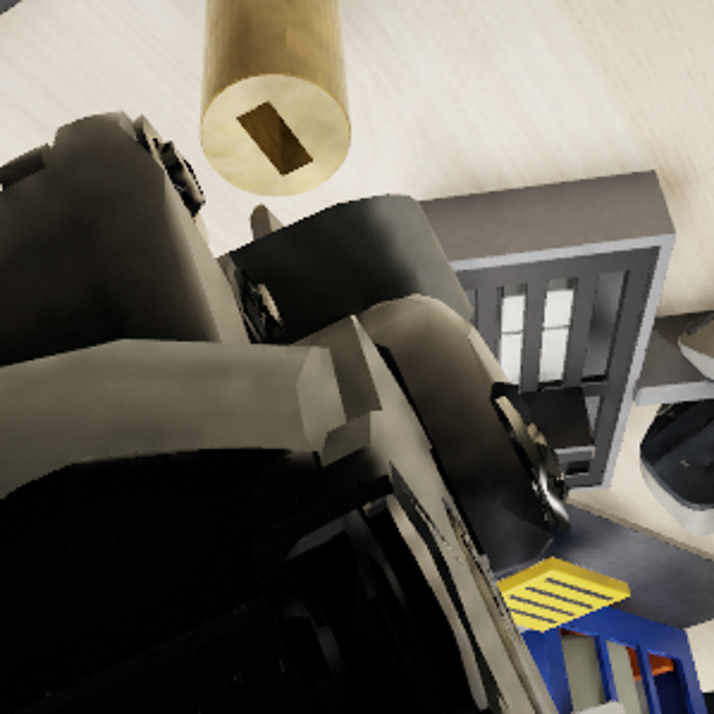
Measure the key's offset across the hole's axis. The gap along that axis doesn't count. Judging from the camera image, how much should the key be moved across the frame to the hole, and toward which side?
1 mm toward the right
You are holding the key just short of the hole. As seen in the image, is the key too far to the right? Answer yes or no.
No
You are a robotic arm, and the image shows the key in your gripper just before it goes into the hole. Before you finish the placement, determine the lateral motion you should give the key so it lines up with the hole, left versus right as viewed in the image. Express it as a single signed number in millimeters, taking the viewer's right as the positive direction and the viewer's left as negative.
+1 mm
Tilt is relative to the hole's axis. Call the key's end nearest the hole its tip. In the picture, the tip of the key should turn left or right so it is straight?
right
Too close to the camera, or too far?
Too far.
